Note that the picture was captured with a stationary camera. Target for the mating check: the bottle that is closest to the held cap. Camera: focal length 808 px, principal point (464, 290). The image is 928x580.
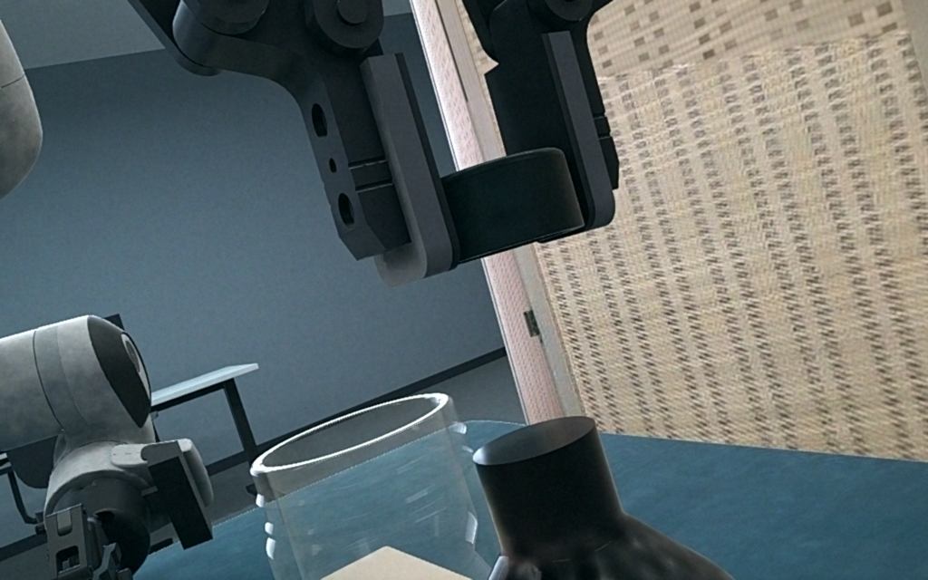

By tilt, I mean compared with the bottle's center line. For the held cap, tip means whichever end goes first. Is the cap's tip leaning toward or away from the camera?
It's leaning toward the camera.
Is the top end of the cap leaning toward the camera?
No
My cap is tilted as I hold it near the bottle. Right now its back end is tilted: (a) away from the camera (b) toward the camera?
a
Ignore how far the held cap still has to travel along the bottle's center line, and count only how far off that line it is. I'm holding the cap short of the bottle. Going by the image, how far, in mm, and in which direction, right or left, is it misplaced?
6.3 mm, right
